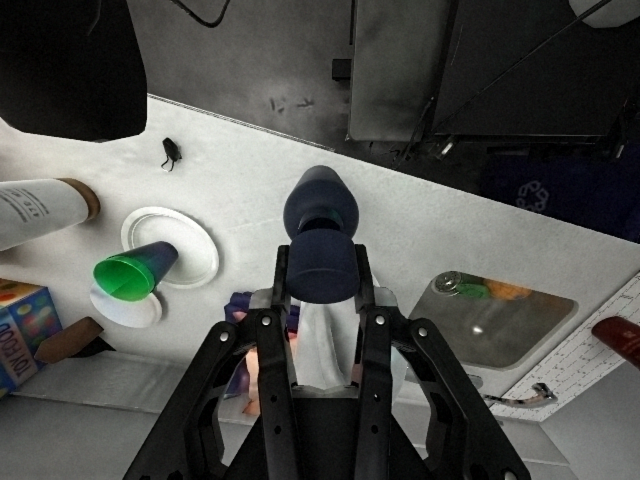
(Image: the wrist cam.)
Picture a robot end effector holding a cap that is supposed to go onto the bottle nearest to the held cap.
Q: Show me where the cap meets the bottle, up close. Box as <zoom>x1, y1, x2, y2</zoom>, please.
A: <zoom>280, 190, 400, 310</zoom>
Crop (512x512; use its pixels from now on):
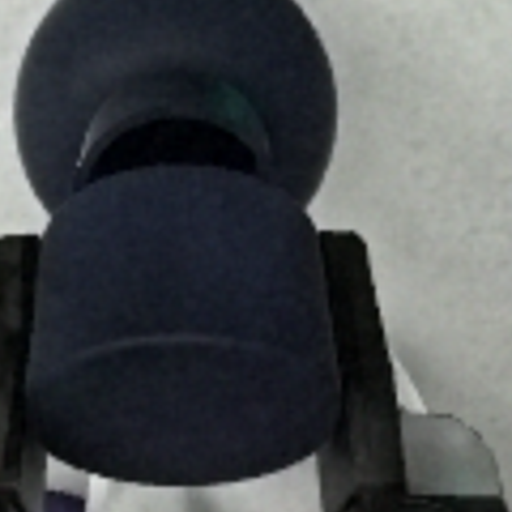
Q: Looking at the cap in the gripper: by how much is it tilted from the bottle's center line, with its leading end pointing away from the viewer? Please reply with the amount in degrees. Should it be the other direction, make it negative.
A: -25
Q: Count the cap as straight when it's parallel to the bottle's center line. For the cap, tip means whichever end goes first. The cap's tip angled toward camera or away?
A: toward
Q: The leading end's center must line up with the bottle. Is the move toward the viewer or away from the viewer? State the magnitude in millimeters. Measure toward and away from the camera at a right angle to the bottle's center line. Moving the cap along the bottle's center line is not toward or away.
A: 0.1 mm toward
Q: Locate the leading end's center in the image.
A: [180, 255]
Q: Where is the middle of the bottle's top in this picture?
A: [177, 206]
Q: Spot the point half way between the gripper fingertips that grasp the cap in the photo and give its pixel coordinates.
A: [179, 252]
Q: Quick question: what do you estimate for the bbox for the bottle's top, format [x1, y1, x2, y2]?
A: [71, 104, 284, 298]
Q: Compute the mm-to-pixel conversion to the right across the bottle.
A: 5.8
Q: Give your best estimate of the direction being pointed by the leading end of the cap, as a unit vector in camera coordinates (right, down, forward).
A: [0.00, -0.76, 0.65]
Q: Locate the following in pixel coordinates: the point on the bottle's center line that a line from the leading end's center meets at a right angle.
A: [178, 254]
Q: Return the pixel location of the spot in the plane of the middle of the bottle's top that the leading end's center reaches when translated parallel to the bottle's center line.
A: [179, 207]
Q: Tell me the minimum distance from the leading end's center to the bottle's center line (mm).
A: 0.4
